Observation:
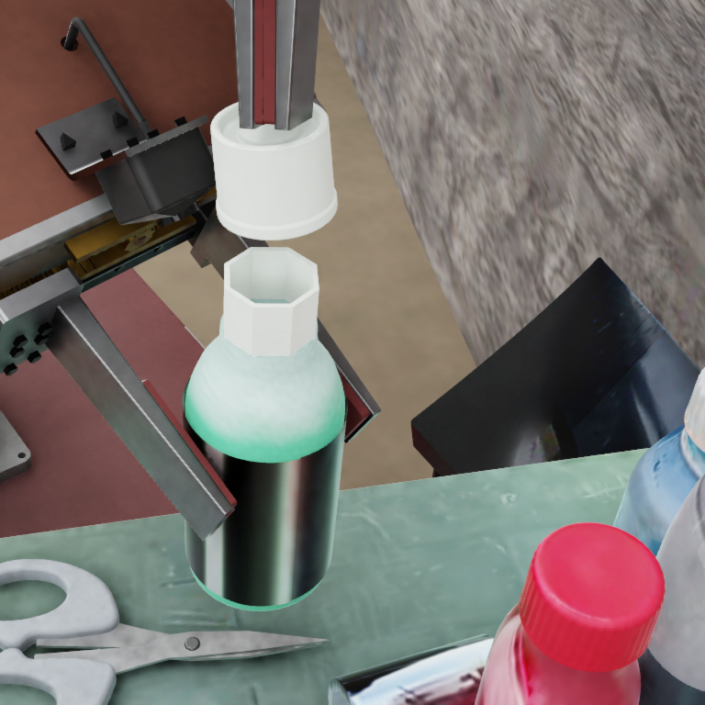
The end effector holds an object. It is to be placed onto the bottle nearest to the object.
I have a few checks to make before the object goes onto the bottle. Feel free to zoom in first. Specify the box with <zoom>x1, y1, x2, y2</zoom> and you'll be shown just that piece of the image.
<zoom>150, 90, 400, 340</zoom>
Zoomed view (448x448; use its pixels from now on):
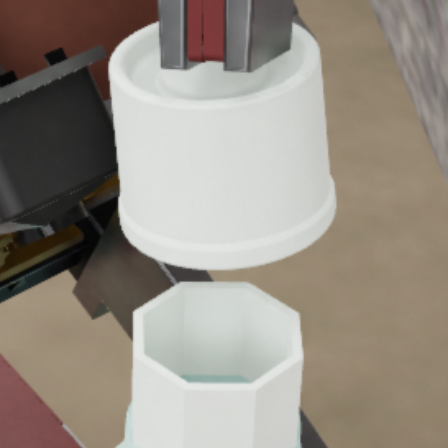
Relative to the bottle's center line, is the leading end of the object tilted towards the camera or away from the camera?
towards
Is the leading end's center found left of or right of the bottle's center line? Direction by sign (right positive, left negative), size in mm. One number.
1
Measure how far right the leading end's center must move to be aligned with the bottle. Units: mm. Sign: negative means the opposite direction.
-1
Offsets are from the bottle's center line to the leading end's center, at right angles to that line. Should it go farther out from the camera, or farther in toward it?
Farther in toward the camera, 13 mm.
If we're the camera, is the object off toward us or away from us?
away from us
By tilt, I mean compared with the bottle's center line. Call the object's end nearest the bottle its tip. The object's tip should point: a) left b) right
a
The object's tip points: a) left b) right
b
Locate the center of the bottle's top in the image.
[217, 334]
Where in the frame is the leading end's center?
[228, 219]
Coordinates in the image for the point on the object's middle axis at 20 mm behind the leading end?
[217, 94]
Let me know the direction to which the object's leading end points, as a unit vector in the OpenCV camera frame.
[0.04, 0.80, 0.60]
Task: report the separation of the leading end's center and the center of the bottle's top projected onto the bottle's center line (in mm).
11 mm
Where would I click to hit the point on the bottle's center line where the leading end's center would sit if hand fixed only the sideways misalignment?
[219, 275]
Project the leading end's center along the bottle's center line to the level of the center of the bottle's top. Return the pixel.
[226, 277]
